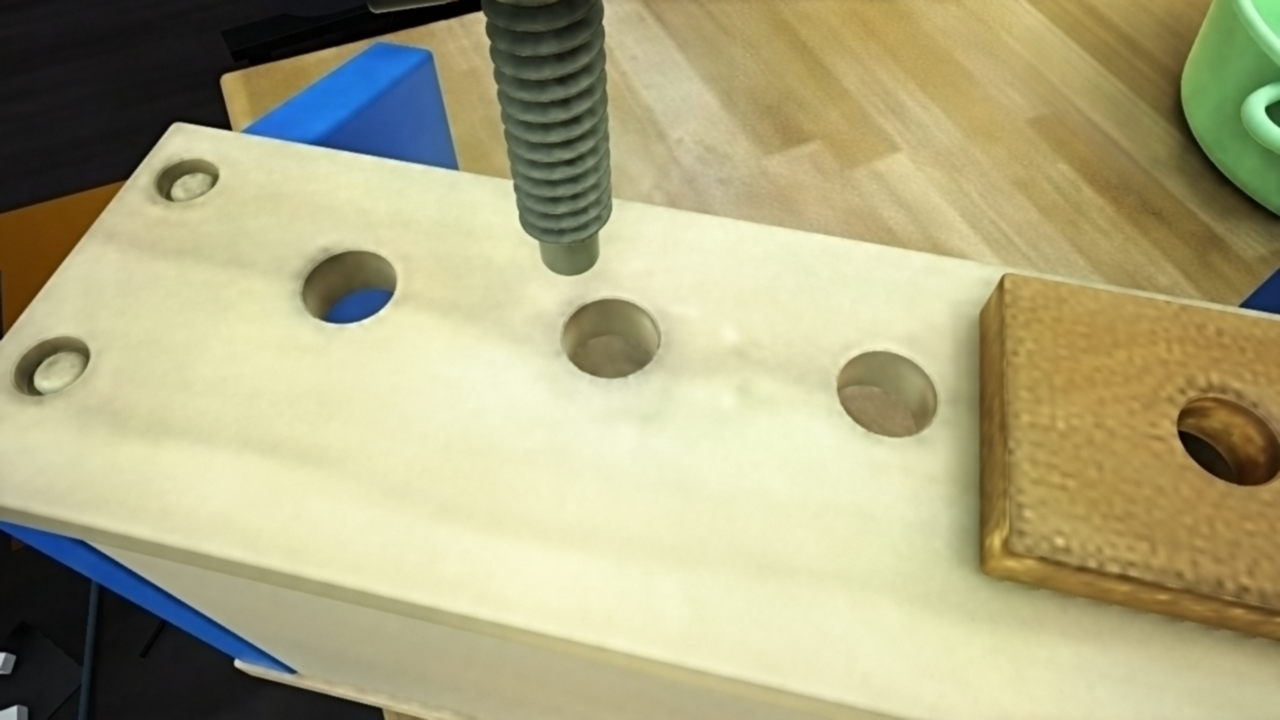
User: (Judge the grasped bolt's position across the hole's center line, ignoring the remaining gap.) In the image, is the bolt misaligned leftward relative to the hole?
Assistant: Yes

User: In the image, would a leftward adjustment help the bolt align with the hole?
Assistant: No

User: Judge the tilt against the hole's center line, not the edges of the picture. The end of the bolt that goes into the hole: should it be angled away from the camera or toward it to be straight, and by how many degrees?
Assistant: Away from the camera, 2°

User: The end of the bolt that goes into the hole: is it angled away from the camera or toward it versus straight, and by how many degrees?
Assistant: Toward the camera, 2°

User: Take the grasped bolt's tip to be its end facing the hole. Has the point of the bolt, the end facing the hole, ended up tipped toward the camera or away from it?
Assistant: Toward the camera
